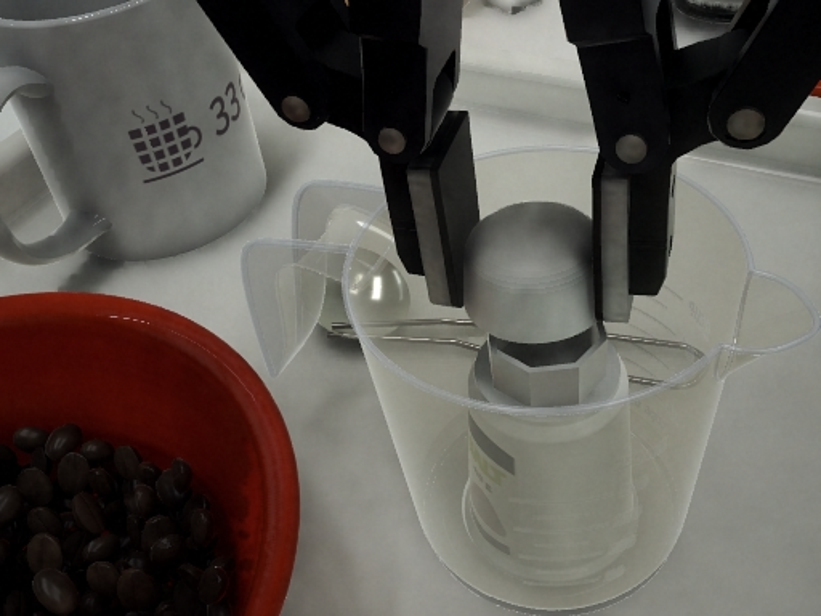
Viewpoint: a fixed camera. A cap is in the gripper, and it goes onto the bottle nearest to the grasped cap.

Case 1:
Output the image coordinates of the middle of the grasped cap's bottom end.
[536, 292]
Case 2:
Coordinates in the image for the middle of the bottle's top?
[545, 328]
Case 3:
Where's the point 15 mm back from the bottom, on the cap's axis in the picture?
[532, 237]
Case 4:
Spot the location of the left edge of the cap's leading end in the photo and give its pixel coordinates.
[463, 296]
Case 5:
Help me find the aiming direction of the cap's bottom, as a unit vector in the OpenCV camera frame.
[0.15, 0.75, 0.65]
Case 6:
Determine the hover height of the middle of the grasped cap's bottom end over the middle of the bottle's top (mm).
4.1 mm
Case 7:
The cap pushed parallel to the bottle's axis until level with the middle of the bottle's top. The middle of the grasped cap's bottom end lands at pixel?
[537, 305]
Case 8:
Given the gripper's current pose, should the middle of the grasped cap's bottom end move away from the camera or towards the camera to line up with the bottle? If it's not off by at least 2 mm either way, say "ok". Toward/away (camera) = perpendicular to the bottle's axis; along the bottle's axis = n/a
towards
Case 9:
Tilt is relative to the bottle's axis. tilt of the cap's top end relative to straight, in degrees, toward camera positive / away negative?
-2°
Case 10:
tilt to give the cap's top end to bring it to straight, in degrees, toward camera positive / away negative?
+2°
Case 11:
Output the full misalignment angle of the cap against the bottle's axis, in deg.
2°
